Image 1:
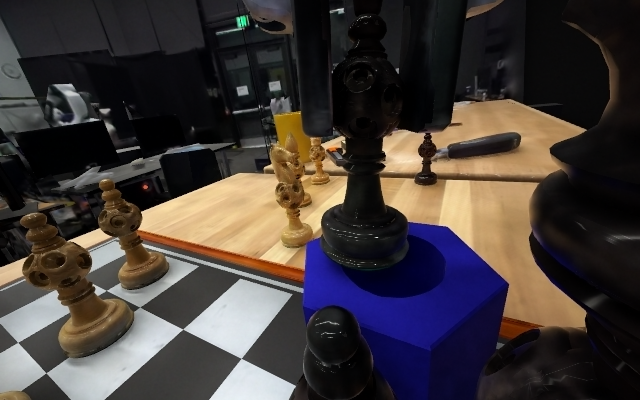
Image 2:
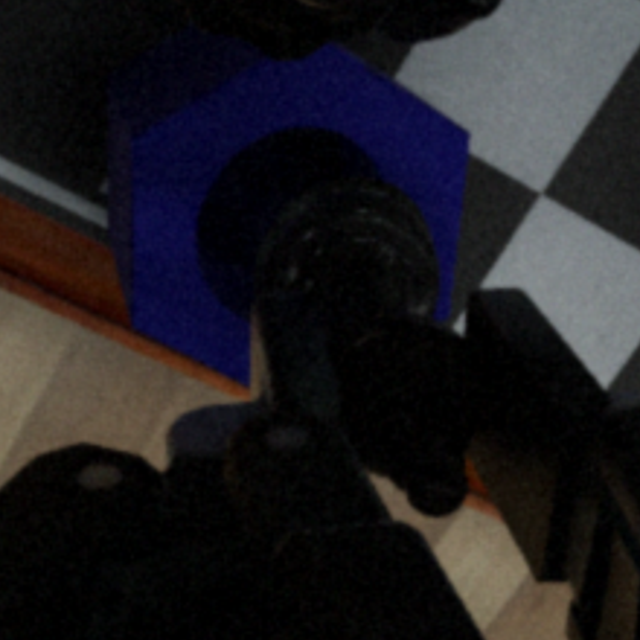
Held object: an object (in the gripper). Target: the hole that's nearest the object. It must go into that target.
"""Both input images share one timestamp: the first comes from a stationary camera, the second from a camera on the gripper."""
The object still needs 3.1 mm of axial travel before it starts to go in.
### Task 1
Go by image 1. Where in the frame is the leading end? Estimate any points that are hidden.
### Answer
(361, 243)
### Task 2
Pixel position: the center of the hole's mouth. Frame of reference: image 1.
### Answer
(388, 258)
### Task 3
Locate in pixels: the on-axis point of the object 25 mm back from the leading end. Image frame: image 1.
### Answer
(363, 168)
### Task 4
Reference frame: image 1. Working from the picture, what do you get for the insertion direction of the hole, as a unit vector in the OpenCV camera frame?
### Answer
[0.12, 0.92, 0.37]
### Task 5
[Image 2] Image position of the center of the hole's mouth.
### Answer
(299, 233)
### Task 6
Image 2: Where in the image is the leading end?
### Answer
(347, 269)
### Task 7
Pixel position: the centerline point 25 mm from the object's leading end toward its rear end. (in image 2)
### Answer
(374, 334)
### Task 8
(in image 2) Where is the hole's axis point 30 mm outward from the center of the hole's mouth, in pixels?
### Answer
(345, 299)
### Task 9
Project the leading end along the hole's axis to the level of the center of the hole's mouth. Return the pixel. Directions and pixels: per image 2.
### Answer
(343, 262)
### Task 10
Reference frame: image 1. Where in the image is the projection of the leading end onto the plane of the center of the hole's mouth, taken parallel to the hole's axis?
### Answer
(361, 251)
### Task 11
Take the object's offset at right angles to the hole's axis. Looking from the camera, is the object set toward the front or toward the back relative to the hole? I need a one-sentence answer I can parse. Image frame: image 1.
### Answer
It is set toward the back.
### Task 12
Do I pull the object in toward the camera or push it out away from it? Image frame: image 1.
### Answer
Pull it in toward the camera, 4 mm.
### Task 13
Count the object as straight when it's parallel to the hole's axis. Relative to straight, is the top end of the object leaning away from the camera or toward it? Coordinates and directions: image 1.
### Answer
It leans 3 degrees away from the camera.
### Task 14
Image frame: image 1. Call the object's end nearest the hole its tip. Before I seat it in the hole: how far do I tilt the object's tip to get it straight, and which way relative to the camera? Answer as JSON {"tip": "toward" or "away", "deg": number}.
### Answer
{"tip": "away", "deg": 3}
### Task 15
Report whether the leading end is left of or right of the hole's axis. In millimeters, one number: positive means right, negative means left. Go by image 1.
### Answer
-8
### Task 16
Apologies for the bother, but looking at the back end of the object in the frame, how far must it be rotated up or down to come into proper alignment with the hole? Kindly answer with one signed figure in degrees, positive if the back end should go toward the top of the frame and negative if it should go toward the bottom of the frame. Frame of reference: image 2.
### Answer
+2°
